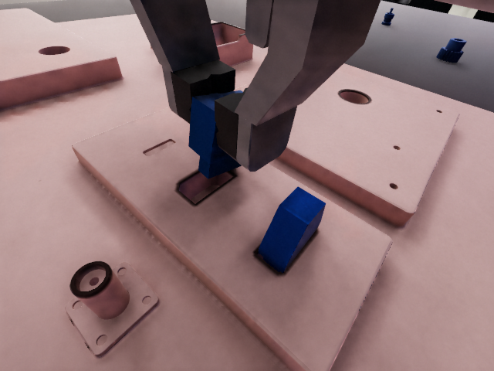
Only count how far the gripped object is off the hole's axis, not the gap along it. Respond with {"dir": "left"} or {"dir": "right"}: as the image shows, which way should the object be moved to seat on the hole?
{"dir": "left"}
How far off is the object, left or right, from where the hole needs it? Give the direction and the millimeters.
5.1 mm right
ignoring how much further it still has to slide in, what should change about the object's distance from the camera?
make it closer
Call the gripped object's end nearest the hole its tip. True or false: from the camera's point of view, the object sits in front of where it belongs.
False
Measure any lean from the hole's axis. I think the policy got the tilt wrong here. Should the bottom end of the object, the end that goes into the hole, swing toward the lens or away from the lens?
away
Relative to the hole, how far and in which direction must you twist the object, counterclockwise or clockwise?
Twist it 5° counterclockwise.
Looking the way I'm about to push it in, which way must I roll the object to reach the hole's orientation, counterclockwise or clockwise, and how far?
Counterclockwise, 5°.
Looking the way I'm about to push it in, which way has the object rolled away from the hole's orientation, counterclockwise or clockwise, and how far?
Clockwise, 5°.
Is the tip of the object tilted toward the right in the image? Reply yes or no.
no
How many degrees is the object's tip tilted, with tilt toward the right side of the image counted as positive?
-9°
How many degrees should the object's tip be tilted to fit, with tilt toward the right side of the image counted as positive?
9°
